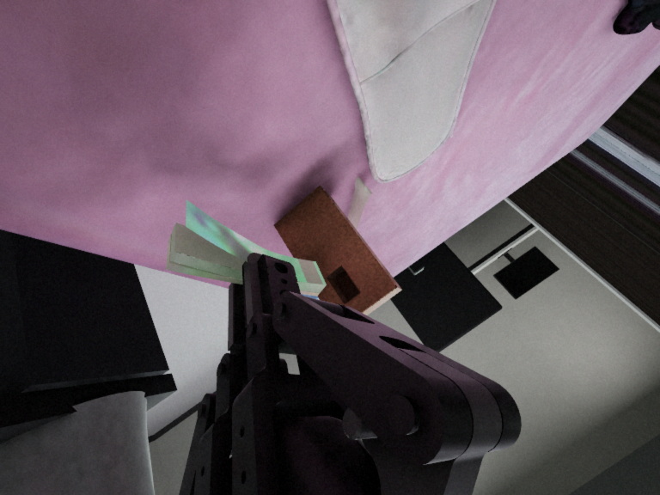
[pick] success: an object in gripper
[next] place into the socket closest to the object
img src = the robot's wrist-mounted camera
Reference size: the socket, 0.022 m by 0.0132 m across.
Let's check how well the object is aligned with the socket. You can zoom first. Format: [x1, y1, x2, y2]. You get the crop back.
[160, 190, 370, 400]
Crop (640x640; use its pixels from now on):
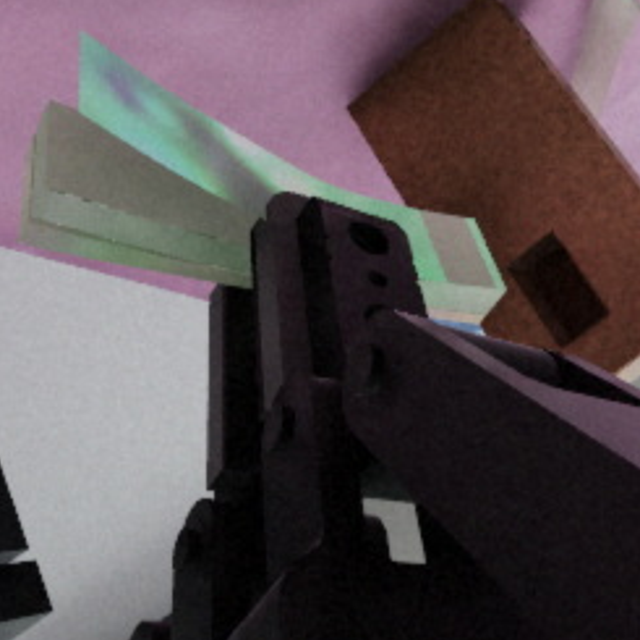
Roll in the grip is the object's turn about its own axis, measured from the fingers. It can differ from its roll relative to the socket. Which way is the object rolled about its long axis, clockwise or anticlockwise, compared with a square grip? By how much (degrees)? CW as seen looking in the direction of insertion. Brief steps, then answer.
Across its leading end, its midline runs from (462, 287) to (490, 252)
Square in the fingers, that would run from (462, 287) to (490, 253)
So it's rolled about 1° anticlockwise
Answer: 1° anticlockwise
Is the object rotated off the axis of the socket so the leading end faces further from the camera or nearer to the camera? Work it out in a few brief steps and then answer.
Leading end at (476, 270)
50 mm back along its center line: (222, 209)
If it were straight, that would be at (326, 233)
The difference has a component of 133.0 px further from the camera
At about 5.6 px/mm, that's 133.0 / 5.6 = 23.8 mm
Its back end leans asin(23.8 / 50) = 28° that way, so its leading end points nearer to the camera
Answer: Nearer
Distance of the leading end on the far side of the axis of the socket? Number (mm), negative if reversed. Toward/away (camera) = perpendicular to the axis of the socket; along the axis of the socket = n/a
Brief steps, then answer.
Leading end at (476, 270), socket at (556, 289)
Gap along the axis ≈ 26.2 mm
Pushed straight in, it lands at (524, 282)
Its miss has a component of 32.3 px further from the camera
Scale that way ≈ 4.35 px/mm
Offset = 32.3 / 4.35 = 7.4 mm
Answer: +7.4
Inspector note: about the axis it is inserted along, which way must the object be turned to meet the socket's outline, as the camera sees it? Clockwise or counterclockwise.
clockwise
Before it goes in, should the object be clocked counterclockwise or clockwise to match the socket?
clockwise
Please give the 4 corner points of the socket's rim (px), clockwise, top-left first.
(506, 266), (552, 230), (610, 313), (560, 350)
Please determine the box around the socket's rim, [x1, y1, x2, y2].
[506, 230, 610, 350]
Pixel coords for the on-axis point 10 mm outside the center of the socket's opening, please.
(540, 285)
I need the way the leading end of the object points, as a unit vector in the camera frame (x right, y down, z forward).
[0.75, 0.25, 0.61]
